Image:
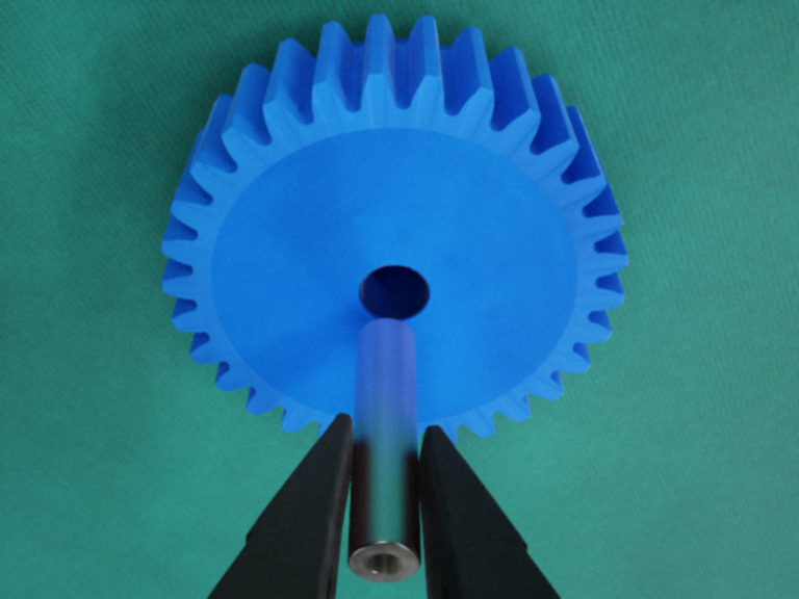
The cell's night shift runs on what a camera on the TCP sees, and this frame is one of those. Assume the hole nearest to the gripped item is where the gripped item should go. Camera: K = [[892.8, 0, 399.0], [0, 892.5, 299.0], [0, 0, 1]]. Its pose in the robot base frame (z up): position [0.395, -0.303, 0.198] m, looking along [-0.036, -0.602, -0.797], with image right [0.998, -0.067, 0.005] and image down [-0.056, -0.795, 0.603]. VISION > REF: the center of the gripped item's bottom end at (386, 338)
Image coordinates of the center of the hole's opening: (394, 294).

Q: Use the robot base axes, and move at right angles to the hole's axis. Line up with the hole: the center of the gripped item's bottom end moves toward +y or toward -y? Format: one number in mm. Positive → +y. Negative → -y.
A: +6.2
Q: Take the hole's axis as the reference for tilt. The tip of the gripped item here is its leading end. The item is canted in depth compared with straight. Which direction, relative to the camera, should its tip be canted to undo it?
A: Away from the camera
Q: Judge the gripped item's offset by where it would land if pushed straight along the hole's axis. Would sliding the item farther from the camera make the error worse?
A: Yes
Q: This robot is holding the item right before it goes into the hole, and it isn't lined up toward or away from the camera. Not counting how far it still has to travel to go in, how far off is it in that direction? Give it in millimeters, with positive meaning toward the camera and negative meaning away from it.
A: -6.4 mm
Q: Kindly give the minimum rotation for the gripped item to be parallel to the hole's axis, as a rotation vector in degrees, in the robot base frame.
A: [-4, 0, 0]
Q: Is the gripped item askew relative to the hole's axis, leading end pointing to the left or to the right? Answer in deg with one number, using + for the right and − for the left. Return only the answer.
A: 0
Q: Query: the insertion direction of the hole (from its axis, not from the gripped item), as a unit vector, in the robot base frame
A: [0.00, 0.00, -1.00]
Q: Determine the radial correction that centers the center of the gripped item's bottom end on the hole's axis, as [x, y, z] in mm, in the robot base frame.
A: [2.2, 6.2, 0.0]
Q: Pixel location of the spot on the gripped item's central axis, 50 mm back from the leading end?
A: (384, 546)
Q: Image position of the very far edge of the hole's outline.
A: (394, 320)
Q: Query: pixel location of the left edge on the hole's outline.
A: (361, 293)
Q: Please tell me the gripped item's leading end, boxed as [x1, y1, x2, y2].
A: [357, 316, 414, 358]
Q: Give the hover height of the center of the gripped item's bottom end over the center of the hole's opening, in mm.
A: 6.8 mm
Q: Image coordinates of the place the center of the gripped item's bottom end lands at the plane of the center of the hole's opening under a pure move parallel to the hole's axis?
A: (386, 317)
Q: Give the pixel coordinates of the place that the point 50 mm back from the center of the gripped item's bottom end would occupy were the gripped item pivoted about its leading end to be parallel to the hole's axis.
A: (383, 532)
